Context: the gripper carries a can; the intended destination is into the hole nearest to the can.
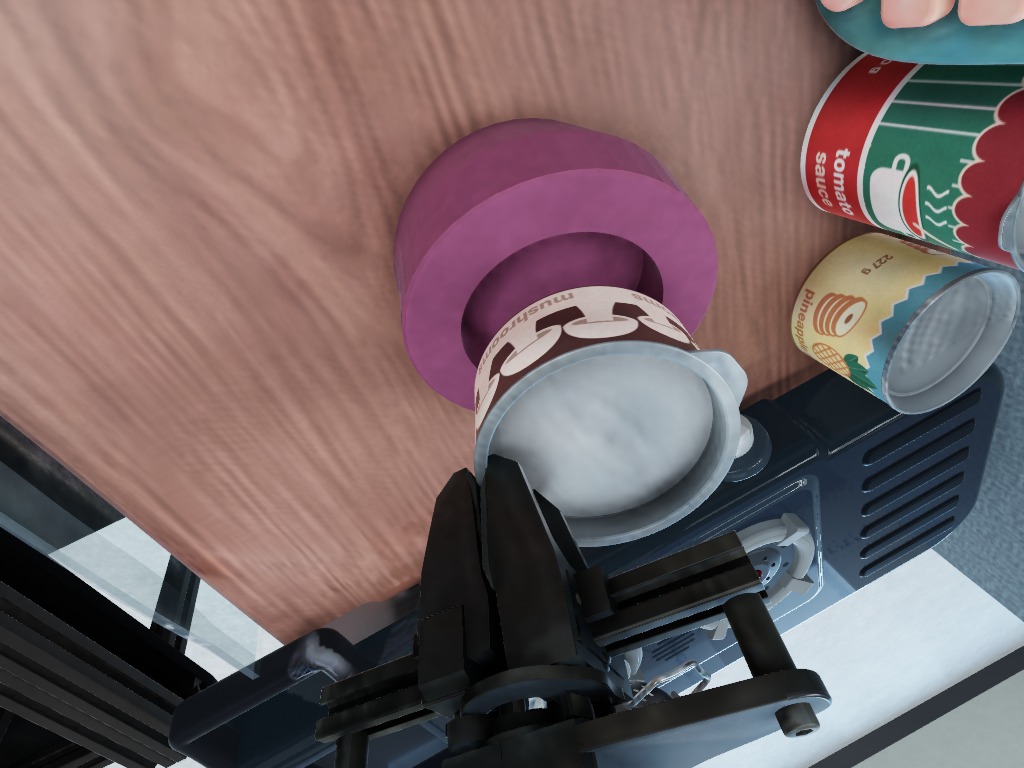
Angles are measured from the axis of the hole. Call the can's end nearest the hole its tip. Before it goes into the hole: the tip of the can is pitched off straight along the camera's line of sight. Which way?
Away from the lens
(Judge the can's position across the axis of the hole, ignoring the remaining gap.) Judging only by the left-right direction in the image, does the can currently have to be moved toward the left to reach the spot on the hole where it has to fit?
No
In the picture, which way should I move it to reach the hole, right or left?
right
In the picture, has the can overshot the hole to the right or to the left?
It has overshot to the left.
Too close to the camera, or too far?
Too far.
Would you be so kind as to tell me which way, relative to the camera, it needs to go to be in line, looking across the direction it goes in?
Toward the camera
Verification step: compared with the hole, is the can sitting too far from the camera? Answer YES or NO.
YES
